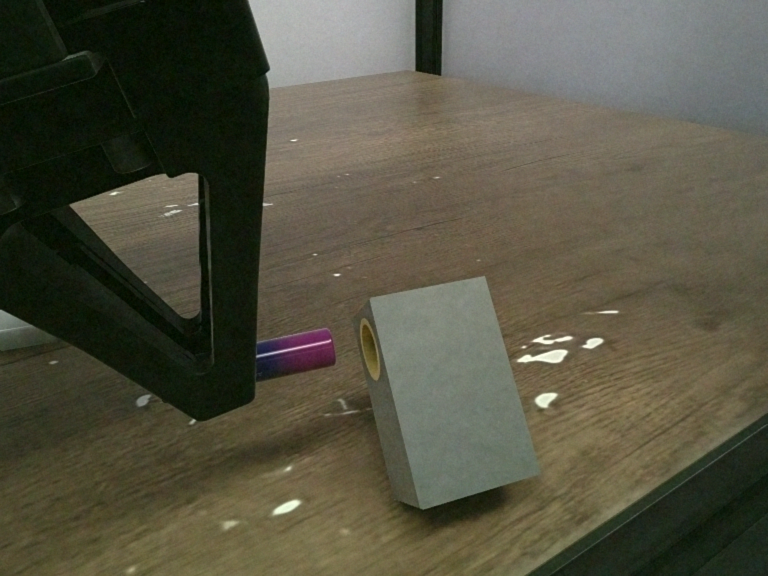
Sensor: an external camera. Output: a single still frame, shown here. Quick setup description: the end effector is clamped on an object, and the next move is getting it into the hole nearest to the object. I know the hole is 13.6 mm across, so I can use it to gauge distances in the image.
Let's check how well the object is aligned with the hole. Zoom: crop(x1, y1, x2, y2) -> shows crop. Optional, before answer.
crop(230, 250, 420, 440)
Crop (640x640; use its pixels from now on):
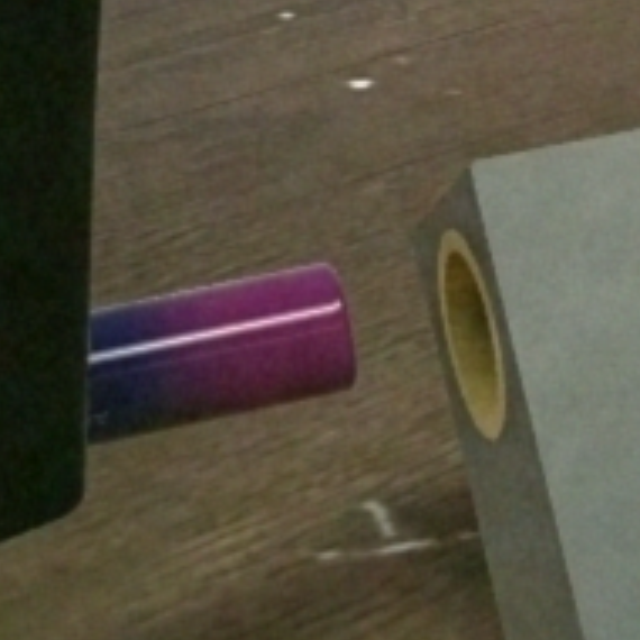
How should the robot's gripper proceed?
Shift the object 2.8 mm toward the bottom of the picture. Then push it straight in.
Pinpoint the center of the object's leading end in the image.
(345, 325)
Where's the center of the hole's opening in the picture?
(470, 334)
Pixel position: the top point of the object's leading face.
(332, 261)
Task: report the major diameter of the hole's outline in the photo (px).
172
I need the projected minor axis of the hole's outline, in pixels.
40
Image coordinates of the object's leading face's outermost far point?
(335, 327)
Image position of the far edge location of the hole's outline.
(451, 337)
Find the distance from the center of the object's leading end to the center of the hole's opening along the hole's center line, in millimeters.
9.7
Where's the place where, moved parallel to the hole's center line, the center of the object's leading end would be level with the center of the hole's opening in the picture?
(463, 300)
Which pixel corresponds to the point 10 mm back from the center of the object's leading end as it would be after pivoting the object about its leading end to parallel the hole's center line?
(219, 351)
